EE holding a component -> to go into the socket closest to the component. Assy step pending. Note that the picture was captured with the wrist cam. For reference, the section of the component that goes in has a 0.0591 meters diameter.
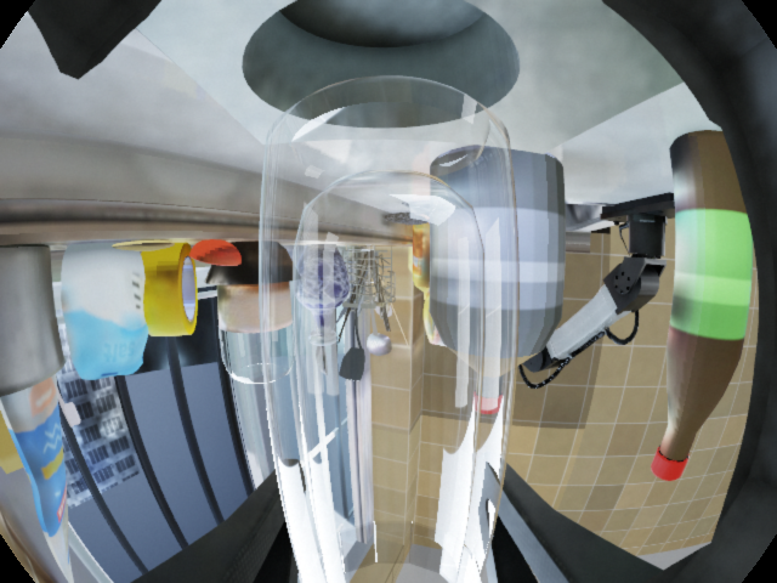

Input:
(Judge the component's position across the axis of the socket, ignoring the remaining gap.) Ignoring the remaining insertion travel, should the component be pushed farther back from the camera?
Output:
No.
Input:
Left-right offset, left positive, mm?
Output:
-2 mm
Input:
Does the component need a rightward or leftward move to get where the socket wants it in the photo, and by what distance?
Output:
Leftward, 2 mm
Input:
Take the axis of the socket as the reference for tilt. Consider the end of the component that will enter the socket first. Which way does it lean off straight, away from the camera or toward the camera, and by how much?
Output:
Away from the camera, 6°
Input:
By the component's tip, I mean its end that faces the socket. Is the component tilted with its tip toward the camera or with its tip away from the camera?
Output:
It's tilted 6° with its tip away from the camera.
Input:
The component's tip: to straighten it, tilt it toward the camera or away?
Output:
Toward, by 6°.
